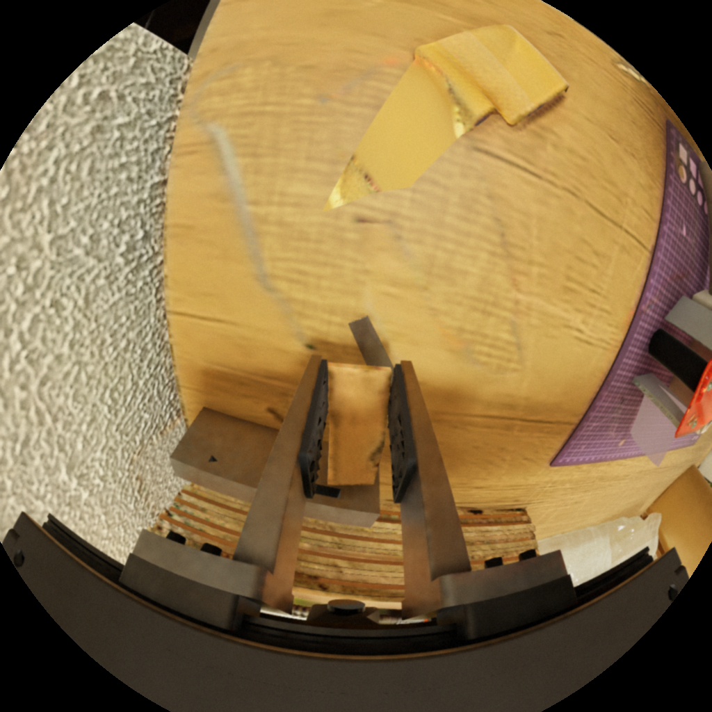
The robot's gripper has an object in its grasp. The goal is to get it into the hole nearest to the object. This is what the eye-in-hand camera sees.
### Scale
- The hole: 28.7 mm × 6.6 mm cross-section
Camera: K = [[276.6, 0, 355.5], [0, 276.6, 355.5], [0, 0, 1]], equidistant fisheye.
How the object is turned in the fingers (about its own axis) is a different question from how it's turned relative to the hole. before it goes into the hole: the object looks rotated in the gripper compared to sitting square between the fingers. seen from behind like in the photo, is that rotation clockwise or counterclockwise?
counterclockwise
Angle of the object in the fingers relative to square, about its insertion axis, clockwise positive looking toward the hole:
-6.7°
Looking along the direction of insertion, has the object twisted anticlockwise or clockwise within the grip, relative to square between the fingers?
anticlockwise
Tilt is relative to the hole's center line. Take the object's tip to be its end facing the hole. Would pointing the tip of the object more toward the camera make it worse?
No
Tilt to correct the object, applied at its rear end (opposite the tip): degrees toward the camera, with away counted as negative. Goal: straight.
-3.5°
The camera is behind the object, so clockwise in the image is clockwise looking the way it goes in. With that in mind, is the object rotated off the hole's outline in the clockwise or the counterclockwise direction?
It's rotated off in the counterclockwise direction.
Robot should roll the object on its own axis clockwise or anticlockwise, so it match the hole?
clockwise
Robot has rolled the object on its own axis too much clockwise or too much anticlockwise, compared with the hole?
anticlockwise
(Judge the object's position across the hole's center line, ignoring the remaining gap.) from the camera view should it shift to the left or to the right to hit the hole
to the left
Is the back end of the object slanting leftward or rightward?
It slants leftward.
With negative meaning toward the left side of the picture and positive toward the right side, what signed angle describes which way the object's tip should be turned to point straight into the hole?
-10.5°
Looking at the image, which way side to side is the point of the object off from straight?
Right
